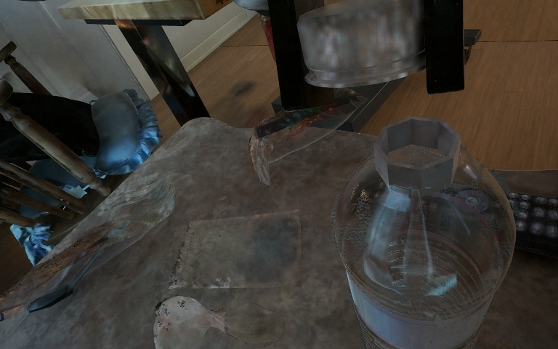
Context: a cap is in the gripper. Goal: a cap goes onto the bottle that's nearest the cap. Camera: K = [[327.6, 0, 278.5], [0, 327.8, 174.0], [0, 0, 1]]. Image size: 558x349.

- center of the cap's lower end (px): x=366, y=67
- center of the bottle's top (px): x=415, y=141
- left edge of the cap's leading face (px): x=305, y=76
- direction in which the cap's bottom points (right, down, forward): [0.22, 0.84, 0.49]
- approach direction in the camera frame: [0.28, 0.69, 0.67]
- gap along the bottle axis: 30.7 mm
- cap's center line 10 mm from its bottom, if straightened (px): x=362, y=25
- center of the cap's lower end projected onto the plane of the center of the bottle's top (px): x=376, y=158

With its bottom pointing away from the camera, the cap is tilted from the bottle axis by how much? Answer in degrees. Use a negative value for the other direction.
-14

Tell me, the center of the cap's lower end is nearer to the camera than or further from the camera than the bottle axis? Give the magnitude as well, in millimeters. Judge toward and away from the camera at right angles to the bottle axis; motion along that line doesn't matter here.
6.8 mm nearer

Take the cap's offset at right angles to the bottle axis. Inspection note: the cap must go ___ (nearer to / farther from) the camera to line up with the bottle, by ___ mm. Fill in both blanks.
Farther from, 6.8 mm

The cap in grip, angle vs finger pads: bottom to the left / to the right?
left
